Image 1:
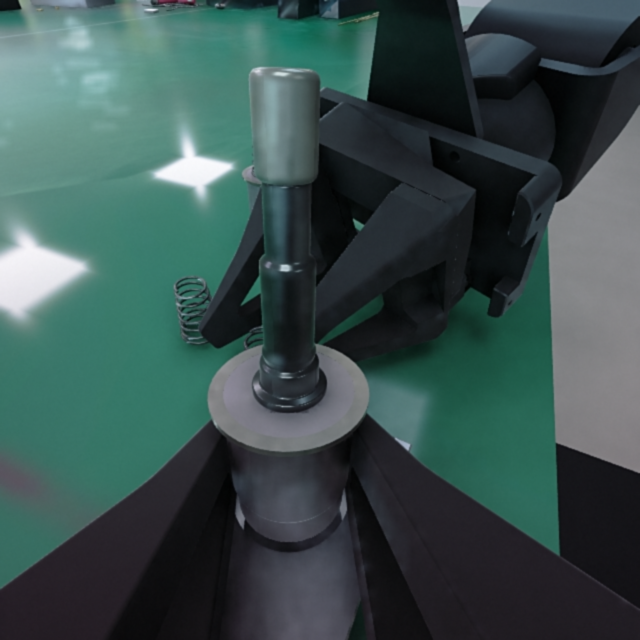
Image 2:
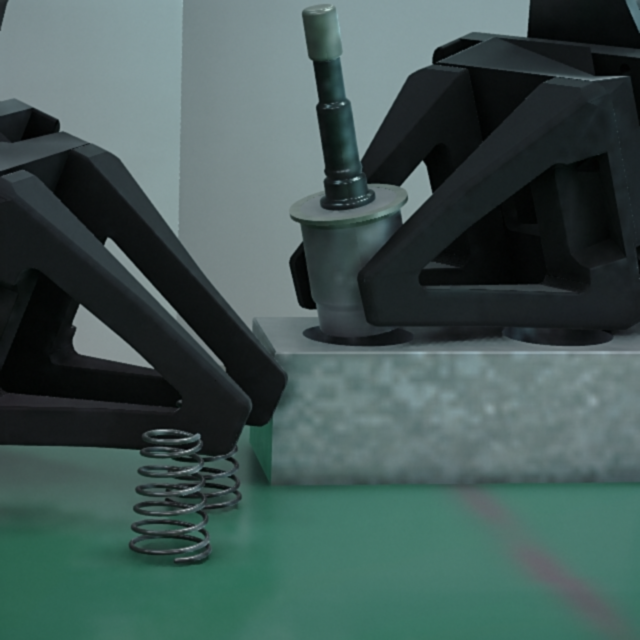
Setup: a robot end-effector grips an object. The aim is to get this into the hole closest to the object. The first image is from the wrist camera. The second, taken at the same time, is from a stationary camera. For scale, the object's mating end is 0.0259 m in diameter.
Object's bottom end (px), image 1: (291, 490)
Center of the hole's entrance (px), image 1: (291, 485)
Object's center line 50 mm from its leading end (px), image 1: (288, 307)
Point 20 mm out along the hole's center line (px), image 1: (290, 447)
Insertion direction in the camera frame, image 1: [-0.03, 0.72, 0.70]
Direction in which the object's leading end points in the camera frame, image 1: [-0.03, 0.85, 0.52]
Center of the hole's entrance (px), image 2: (358, 334)
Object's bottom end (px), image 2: (366, 321)
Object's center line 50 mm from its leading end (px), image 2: (338, 136)
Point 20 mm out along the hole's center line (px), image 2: (361, 258)
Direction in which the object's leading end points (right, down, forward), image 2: [0.15, 0.94, 0.32]
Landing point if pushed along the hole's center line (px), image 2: (365, 333)
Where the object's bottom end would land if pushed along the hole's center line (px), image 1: (291, 495)

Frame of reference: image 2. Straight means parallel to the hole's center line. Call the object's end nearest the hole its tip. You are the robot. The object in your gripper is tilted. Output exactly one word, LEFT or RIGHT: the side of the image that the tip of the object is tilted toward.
RIGHT

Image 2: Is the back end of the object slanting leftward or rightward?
It slants leftward.

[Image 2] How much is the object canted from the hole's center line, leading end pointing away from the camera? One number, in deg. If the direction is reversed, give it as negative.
8

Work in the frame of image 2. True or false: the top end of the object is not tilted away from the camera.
True

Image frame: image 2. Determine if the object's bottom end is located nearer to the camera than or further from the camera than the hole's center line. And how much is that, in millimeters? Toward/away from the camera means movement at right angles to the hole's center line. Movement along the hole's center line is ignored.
Further, 1.5 mm

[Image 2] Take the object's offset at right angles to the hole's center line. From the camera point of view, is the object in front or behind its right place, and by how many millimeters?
Behind, 1.5 mm

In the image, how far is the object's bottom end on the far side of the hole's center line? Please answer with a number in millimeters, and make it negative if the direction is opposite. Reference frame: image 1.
-2.4

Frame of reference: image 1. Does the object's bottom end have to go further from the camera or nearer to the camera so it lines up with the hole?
Further
